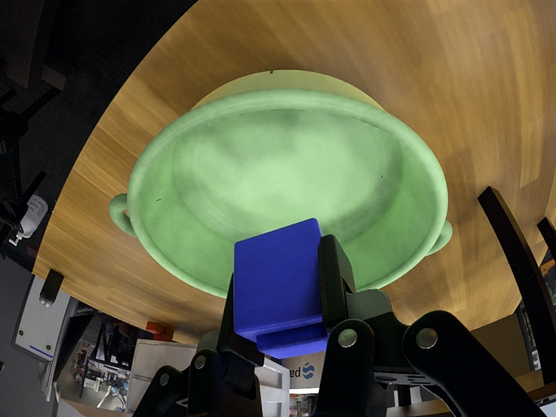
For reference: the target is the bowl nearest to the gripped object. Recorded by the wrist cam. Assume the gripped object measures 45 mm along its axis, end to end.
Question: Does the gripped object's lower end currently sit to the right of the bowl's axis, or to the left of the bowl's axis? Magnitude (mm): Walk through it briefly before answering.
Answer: Leading end at (286,248), bowl at (286,251)
Gap along the axis ≈ 4.4 mm
Pushed straight in, it lands at (286,240)
Its miss has a component of 0.6 px left
Scale that way ≈ 2.15 px/mm
Offset = 0.6 / 2.15 = 0.3 mm
=> Left, 0.3 mm

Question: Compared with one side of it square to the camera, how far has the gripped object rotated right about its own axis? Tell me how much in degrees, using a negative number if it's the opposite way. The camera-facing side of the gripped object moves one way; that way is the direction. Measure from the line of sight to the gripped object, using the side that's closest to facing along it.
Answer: -16

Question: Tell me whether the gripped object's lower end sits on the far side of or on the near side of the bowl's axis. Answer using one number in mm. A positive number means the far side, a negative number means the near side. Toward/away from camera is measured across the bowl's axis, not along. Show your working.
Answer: Leading end at (286,248), bowl at (286,251)
Gap along the axis ≈ 4.4 mm
Pushed straight in, it lands at (286,240)
Its miss has a component of 11.2 px to the near side
Scale that way ≈ 1.19 px/mm
Offset = 11.2 / 1.19 = 9.4 mm
=> -9.4

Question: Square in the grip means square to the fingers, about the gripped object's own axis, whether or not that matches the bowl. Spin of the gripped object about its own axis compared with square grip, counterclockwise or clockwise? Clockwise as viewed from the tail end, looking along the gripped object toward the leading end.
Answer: Clockwise

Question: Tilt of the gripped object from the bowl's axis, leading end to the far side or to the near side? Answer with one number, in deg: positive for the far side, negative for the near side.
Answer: +1

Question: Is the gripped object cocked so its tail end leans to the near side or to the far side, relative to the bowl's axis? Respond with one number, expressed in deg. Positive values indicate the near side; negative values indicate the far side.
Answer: +1

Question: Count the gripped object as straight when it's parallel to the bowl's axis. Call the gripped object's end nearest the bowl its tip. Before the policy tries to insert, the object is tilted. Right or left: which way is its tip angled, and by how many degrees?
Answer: Left, 7 degrees

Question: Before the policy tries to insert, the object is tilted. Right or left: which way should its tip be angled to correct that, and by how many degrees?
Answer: Right, 7 degrees
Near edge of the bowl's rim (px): (287,108)
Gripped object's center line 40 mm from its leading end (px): (297,337)
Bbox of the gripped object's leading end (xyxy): [232, 214, 332, 274]
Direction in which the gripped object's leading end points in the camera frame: [-0.09, -0.72, 0.68]
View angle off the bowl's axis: 58°
